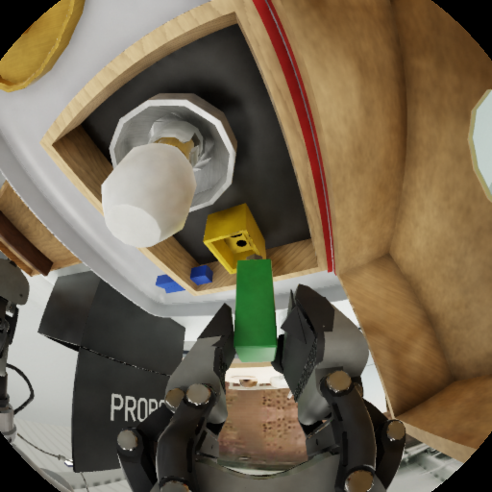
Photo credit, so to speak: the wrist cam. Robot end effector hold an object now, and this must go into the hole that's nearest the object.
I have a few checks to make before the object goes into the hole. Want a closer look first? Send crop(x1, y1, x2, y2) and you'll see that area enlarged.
crop(160, 180, 360, 380)
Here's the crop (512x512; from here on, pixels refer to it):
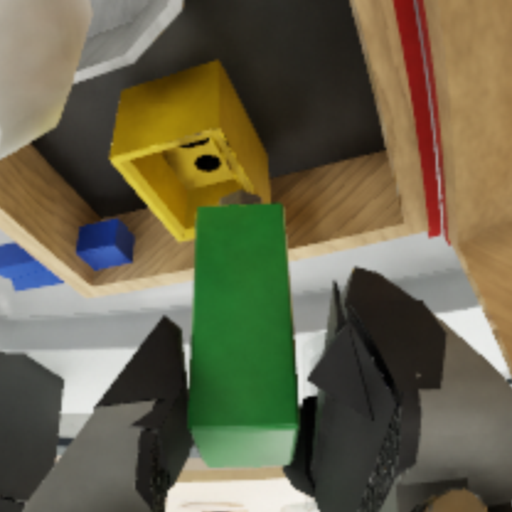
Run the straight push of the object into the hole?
No. Swing the object's tail end 4° away from the viewer, pivoting on its leading end. Turn it 17° anticlockwise, as seen from its tail end. Shift the object 11 mm to the left and 3 mm toward the viewer. Then slide it straight in.
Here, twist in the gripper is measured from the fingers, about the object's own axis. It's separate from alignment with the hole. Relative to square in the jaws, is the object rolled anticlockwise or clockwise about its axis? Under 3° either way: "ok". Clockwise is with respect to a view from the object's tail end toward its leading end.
ok
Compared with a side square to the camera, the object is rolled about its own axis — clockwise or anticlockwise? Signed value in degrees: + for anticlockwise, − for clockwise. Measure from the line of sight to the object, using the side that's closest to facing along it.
2
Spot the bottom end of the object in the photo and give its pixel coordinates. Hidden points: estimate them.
(241, 218)
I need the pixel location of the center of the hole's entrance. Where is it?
(196, 193)
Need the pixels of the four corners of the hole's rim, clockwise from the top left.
(122, 163), (213, 138), (261, 219), (182, 236)
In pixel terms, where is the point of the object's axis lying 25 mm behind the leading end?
(243, 309)
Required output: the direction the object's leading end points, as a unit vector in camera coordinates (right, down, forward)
[0.01, -0.72, 0.69]
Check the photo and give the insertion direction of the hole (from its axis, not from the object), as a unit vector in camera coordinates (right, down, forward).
[0.00, -0.77, 0.64]
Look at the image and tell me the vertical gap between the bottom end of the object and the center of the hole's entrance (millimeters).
5
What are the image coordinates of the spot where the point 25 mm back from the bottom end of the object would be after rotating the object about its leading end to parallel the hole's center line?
(244, 313)
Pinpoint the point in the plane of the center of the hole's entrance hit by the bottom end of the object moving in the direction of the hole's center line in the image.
(241, 201)
